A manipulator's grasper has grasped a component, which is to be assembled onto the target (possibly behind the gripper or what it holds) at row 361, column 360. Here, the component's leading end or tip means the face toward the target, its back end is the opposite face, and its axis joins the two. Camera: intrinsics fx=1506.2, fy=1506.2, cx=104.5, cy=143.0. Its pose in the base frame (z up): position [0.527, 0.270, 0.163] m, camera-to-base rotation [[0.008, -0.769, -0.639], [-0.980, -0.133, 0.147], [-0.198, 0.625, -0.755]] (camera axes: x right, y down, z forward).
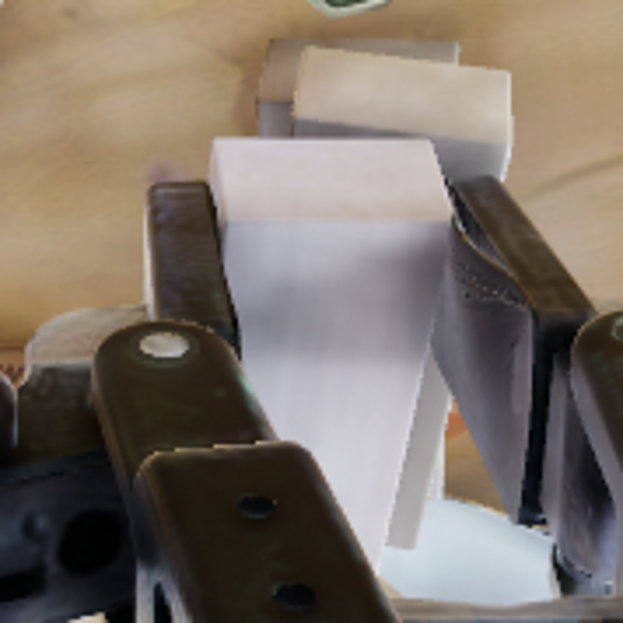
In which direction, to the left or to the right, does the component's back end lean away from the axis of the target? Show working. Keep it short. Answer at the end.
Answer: Leading end at (287, 374)
10 mm back along its center line: (297, 435)
If it were straight, that would be at (278, 435)
The difference has a component of 19.0 px to the right
At about 8.37 px/mm, that's 19.0 / 8.37 = 2.3 mm
Its back end leans asin(2.3 / 10) = 13° that way, so its leading end points to the left
Final answer: right
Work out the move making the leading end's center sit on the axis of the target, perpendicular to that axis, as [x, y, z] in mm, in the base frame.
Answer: [-0.3, -9.0, 0.0]
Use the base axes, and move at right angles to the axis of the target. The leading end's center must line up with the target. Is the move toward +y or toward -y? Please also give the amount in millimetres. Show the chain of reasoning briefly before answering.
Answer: Move to the right ≈ 8.9 mm, along [0.02, -1.00, 0.00]
Move away from the viewer ≈ 0.5 mm, along [-1.00, -0.02, 0.00]
y: 8.9 × -1.0 + 0.5 × -0.02 = -8.9 mm
Final answer: -y, 8.9 mm
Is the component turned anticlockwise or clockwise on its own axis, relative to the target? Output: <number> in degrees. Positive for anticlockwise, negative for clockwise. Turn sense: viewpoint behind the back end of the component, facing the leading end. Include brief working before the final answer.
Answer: Across its leading end, its midline runs from (190, 374) to (383, 373)
Matched to the target, that would run from (190, 375) to (383, 372)
So it's rolled about 1° clockwise
Final answer: -1
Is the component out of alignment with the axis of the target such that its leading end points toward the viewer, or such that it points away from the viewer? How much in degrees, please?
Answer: away, 2 deg
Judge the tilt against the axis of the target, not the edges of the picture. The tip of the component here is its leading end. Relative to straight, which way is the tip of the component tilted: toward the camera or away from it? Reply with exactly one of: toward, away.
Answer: away
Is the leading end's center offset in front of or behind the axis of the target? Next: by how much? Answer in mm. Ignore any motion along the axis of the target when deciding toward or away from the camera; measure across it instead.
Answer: in front, 0.5 mm
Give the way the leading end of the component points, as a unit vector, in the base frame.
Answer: [-0.03, 0.23, -0.97]
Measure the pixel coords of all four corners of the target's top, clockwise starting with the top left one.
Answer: (288, 114), (516, 144), (418, 555), (242, 525)
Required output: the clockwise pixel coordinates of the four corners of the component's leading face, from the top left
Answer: (211, 135), (431, 136), (346, 560), (173, 561)
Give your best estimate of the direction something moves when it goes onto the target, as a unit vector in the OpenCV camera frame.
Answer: [0.20, -0.62, 0.76]
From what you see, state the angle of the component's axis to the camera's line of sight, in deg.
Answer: 47 deg
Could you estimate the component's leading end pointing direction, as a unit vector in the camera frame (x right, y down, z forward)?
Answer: [-0.03, -0.61, 0.79]
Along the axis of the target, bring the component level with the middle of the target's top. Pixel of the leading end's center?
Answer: (290, 348)
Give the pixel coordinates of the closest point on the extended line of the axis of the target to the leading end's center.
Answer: (358, 387)
